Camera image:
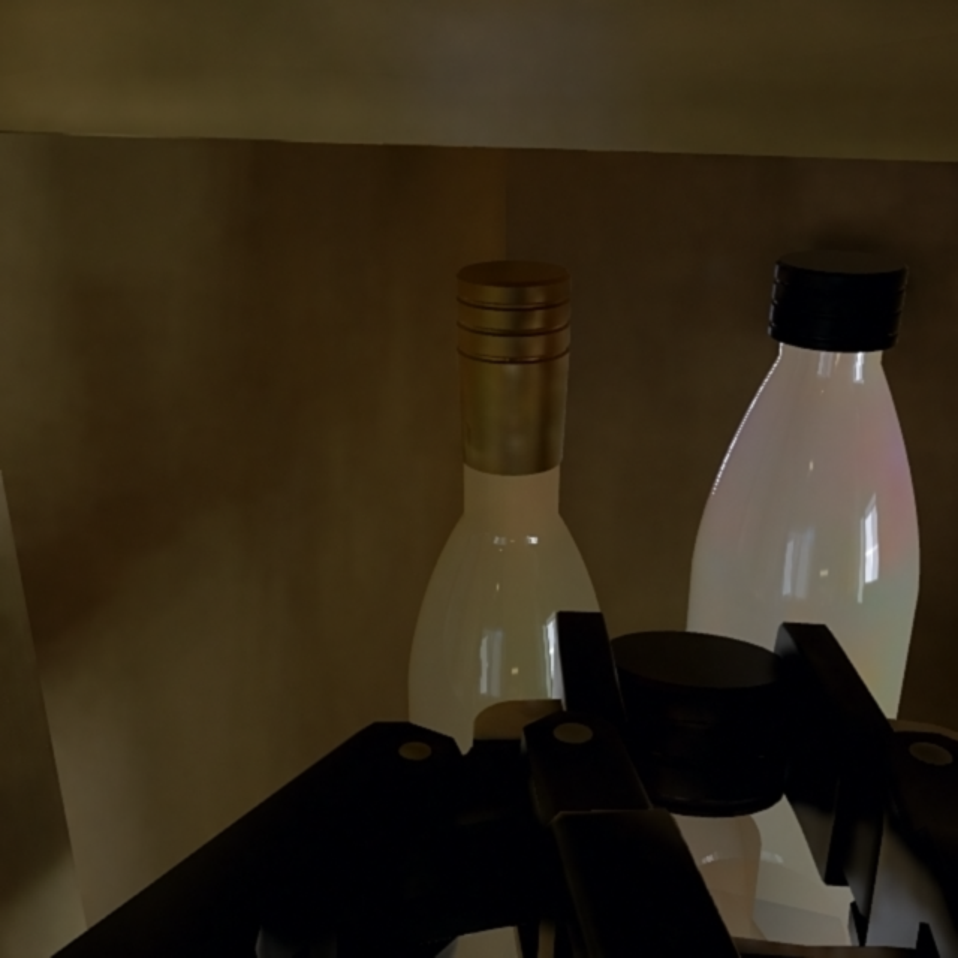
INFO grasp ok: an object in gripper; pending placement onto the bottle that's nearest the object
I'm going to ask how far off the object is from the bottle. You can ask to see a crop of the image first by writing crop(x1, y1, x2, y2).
crop(460, 558, 860, 958)
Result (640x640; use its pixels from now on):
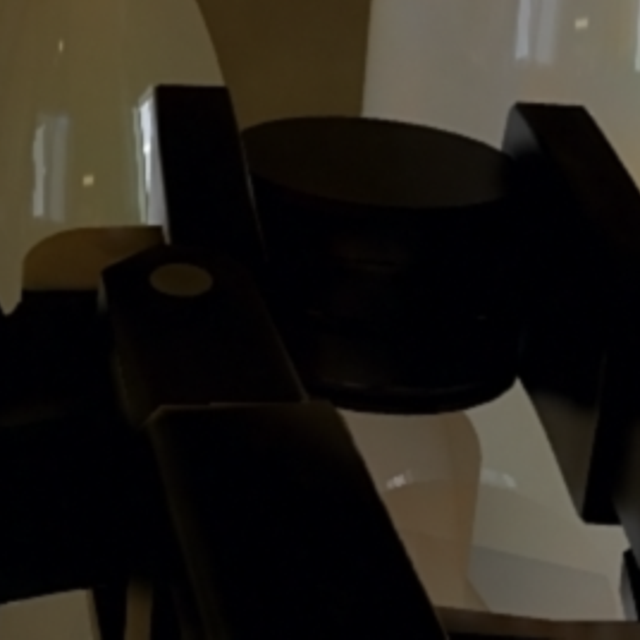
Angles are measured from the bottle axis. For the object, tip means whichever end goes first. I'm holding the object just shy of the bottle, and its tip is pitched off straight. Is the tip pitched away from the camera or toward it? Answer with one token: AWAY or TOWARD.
TOWARD
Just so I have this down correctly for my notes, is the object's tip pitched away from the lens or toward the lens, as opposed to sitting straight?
Toward
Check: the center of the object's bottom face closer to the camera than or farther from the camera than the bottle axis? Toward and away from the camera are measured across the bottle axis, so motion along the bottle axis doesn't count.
Farther
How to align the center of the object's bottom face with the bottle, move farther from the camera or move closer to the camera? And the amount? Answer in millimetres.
Closer, 6.2 mm
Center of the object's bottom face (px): (360, 346)
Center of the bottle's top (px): (345, 436)
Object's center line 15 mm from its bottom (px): (371, 197)
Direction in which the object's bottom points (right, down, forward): [-0.04, 0.99, 0.14]
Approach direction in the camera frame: [0.00, 0.92, 0.38]
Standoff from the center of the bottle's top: 5.7 mm
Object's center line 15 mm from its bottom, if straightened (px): (372, 214)
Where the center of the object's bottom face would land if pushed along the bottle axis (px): (356, 394)
